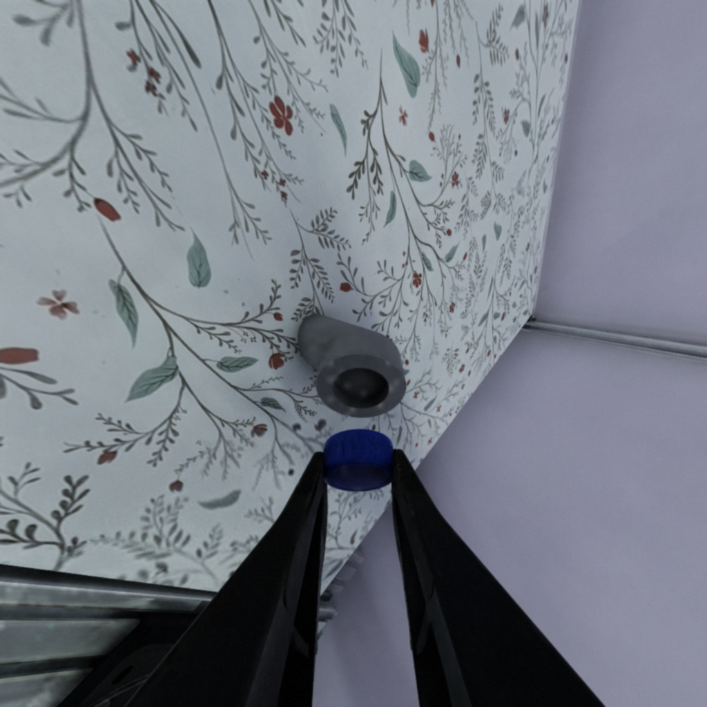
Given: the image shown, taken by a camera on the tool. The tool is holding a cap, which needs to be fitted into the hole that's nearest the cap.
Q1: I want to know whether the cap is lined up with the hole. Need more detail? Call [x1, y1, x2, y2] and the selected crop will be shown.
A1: [250, 340, 440, 530]
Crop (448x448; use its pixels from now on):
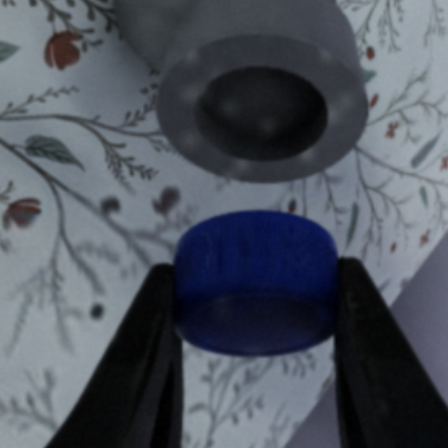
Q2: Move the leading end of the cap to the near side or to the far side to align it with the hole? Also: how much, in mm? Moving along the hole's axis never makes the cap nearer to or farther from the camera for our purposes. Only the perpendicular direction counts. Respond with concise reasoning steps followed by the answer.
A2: Leading end at (255, 255), hole at (260, 117)
Gap along the axis ≈ 34.9 mm
Pushed straight in, it lands at (260, 119)
Its miss has a component of 1.6 px to the far side
Scale that way ≈ 2.94 px/mm
Offset = 1.6 / 2.94 = 0.5 mm
So: near side, 0.5 mm
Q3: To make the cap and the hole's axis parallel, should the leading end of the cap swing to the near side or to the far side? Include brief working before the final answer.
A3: If it were straight, the cap would be seen about 60° from end-on
It's seen about 62° from end-on
Its tail end leans 62 - 60 = 2° to the far side, so its leading end points to the near side
So: far side
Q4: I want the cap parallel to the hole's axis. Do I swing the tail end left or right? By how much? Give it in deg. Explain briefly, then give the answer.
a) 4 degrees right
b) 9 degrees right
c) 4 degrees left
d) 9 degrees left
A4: Leading end at (255, 255)
10 mm back along its center line: (257, 311)
If it were straight, that would be at (253, 310)
The difference has a component of 4.0 px right
At about 5.87 px/mm, that's 4.0 / 5.87 = 0.7 mm
Its tail end leans asin(0.7 / 10) = 4° that way, so its leading end points left
So: c
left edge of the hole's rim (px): (193, 114)
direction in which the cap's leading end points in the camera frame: [-0.01, -0.63, 0.78]
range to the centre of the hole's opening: 12.6 cm
